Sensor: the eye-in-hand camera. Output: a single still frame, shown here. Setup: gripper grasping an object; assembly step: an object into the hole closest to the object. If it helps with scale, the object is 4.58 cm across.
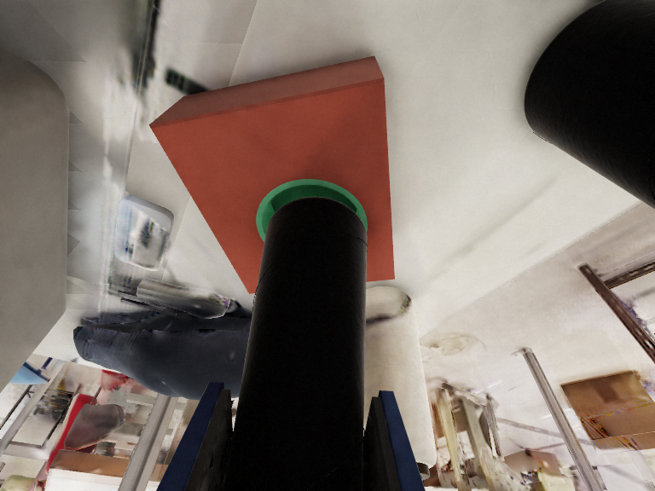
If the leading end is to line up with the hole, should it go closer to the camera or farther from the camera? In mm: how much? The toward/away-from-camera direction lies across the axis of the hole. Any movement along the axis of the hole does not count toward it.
closer, 0.5 mm
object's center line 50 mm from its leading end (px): [308, 329]
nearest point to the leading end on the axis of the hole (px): [311, 232]
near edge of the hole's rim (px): [315, 184]
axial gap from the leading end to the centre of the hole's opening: 3.0 mm
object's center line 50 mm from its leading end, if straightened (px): [309, 328]
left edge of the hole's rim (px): [261, 223]
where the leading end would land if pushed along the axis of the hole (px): [317, 229]
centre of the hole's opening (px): [312, 228]
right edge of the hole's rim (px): [361, 232]
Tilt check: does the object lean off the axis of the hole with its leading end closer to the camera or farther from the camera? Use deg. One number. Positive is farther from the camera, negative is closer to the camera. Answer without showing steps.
-0.8
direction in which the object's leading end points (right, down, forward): [0.04, -0.69, 0.72]
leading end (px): [317, 233]
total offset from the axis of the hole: 2.6 mm
